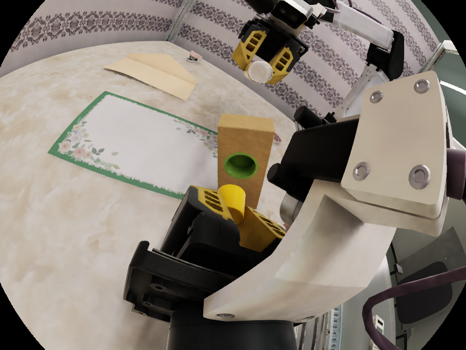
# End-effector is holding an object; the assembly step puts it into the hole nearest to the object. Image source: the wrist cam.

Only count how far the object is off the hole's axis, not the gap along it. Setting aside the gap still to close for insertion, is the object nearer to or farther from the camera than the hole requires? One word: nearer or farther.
farther
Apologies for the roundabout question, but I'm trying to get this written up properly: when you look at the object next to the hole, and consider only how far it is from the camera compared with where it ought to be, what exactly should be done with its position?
Move it closer to the camera
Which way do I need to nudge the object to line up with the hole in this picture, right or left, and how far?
Right, 5.9 mm
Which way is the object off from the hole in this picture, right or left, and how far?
Left, 5.9 mm
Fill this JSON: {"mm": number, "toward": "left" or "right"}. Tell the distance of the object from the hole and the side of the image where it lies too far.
{"mm": 5.9, "toward": "left"}
